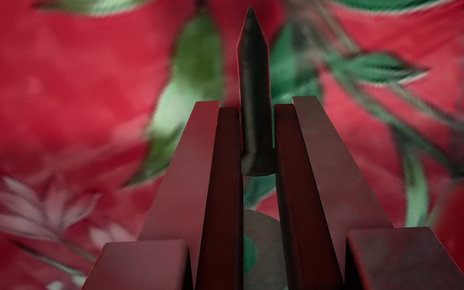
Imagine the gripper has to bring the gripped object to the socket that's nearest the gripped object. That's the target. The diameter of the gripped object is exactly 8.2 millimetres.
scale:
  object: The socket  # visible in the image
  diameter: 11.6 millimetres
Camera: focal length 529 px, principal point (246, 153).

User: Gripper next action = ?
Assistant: Tilt the gripped object's tail end 8 degrees closer to the camera, pivoting on its leading end. Move the gripped object 6.5 mm left. Then slide it straight in.
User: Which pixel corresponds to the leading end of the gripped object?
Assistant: (258, 164)
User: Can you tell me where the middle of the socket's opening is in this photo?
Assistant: (226, 254)
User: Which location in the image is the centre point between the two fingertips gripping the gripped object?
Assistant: (257, 148)
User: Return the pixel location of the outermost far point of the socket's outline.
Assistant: (225, 232)
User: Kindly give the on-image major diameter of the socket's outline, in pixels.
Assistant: 66 px
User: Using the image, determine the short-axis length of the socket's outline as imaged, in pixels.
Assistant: 46 px
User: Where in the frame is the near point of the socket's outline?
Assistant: (226, 279)
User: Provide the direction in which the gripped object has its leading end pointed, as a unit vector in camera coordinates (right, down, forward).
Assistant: [0.06, 0.90, 0.42]
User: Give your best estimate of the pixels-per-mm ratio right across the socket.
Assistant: 5.7
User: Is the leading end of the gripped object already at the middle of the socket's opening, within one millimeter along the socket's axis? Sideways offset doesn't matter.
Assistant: No
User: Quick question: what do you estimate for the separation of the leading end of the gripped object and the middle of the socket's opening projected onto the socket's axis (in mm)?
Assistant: 18.8 mm
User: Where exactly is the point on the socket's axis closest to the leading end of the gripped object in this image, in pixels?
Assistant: (217, 166)
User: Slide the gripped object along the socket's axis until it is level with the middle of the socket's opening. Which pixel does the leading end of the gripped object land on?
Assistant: (262, 252)
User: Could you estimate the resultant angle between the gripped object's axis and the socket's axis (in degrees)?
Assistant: 8 degrees
